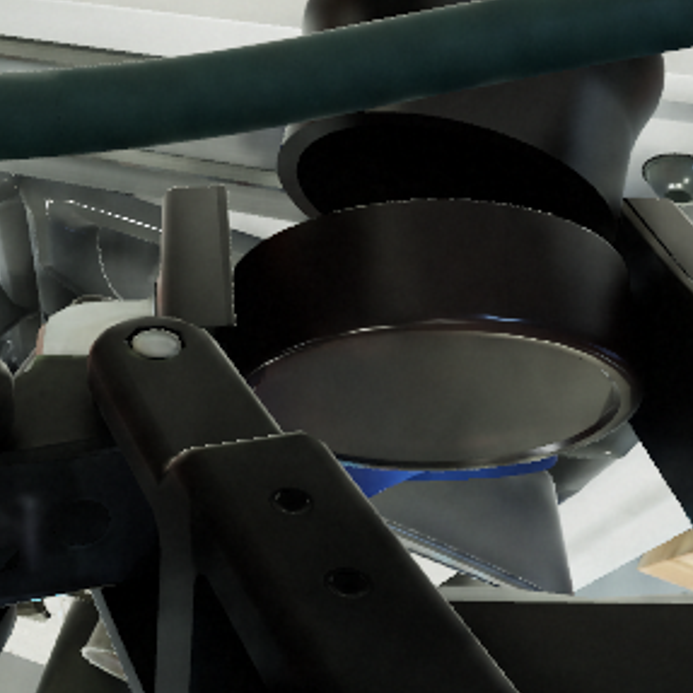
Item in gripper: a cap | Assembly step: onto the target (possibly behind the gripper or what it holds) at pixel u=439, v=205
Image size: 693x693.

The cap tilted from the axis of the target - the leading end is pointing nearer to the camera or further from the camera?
further
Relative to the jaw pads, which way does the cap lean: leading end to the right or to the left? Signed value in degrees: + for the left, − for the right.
-1
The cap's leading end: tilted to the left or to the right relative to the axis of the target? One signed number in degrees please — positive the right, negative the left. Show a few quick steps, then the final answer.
Leading end at (422, 292)
10 mm back along its center line: (427, 374)
If it were straight, that would be at (403, 372)
The difference has a component of 24.2 px to the right
At about 9.25 px/mm, that's 24.2 / 9.25 = 2.6 mm
Its back end leans asin(2.6 / 10) = 15° that way, so its leading end points to the left
Final answer: -15
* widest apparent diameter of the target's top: 347 px
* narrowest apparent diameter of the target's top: 155 px
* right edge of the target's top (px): (614, 247)
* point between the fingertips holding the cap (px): (405, 255)
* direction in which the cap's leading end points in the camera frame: [0.06, -0.85, 0.53]
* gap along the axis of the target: 11.6 mm
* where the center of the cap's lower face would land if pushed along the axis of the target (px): (442, 205)
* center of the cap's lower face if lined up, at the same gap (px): (418, 293)
